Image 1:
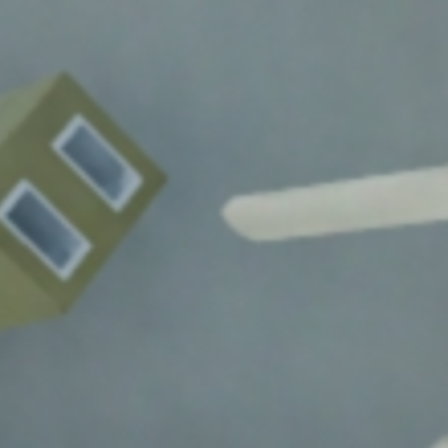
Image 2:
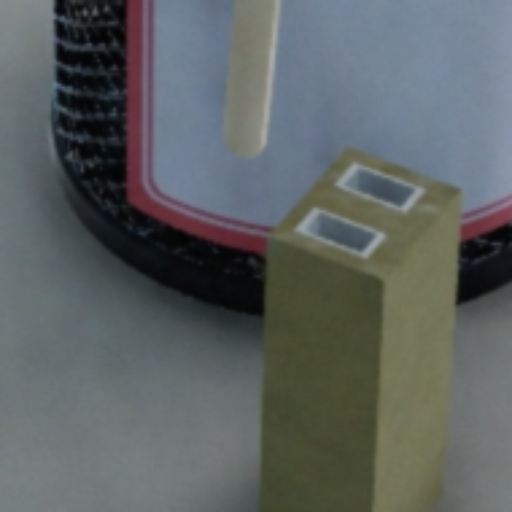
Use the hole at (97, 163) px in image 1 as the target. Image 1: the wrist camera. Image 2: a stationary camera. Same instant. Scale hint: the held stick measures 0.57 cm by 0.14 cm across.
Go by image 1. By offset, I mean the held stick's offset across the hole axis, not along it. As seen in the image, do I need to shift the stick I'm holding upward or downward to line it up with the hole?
upward
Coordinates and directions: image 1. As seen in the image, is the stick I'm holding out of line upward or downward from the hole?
downward
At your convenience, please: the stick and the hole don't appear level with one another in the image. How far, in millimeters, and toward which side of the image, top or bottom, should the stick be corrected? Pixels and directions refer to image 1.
Toward the top, 11 mm
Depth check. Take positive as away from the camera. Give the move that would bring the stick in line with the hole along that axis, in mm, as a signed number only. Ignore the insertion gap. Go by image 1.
-9
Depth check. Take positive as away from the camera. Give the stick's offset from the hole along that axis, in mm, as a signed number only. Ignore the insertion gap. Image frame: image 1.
+9
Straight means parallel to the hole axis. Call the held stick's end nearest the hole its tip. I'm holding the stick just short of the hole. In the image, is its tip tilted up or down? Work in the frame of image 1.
Up
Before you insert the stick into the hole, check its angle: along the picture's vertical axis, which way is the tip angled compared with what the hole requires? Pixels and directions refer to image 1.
Up
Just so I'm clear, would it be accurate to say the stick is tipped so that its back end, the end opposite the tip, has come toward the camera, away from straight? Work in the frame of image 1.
Yes
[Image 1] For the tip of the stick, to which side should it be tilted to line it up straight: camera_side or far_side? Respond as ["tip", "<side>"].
["tip", "camera_side"]
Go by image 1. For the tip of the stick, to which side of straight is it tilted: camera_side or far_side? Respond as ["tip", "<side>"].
["tip", "far_side"]
